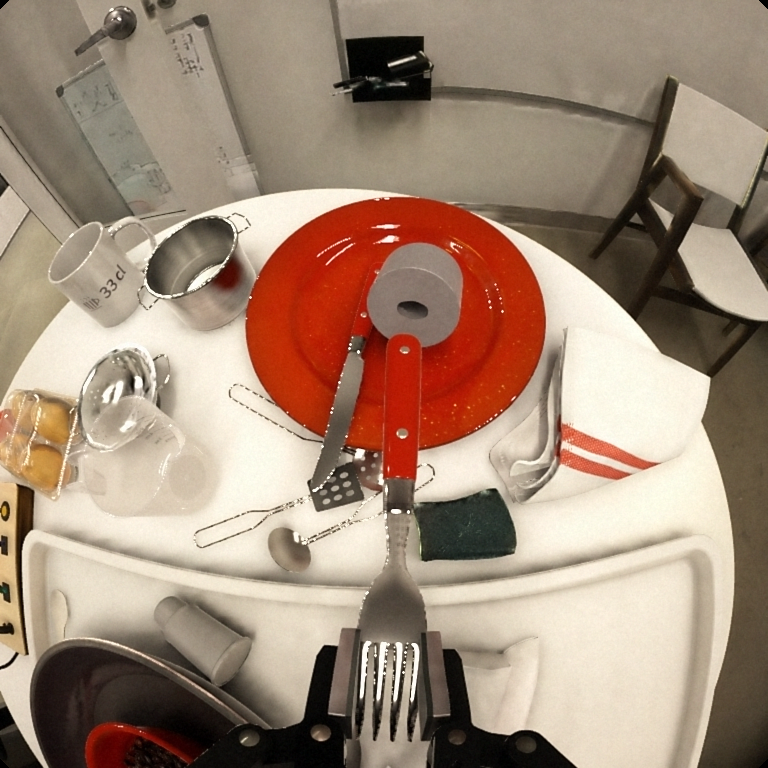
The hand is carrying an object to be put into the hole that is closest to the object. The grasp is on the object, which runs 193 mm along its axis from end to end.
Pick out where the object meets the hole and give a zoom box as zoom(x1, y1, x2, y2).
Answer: zoom(320, 240, 490, 410)
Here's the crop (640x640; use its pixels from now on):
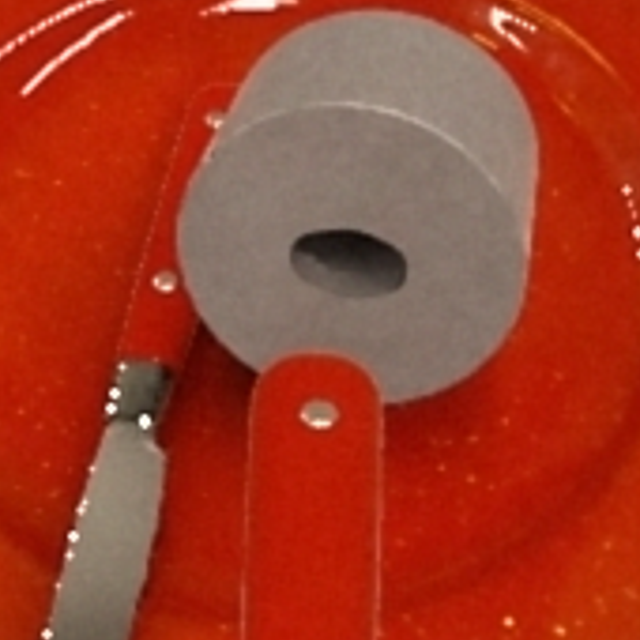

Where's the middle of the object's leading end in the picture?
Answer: [317, 361]

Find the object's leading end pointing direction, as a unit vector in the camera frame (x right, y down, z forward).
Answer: [0.06, -0.76, 0.65]

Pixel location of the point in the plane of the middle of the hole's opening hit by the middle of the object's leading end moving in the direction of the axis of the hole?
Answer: [354, 242]

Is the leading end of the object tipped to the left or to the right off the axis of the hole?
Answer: Left

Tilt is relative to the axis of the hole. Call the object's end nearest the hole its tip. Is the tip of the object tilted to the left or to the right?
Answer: The tip is tilted to the left.

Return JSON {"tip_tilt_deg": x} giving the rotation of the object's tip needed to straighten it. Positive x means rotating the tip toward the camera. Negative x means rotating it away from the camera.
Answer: {"tip_tilt_deg": -4.0}

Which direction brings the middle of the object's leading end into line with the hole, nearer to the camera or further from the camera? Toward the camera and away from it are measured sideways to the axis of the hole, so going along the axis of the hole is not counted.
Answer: Further

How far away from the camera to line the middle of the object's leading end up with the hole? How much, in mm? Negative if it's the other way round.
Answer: 4.5
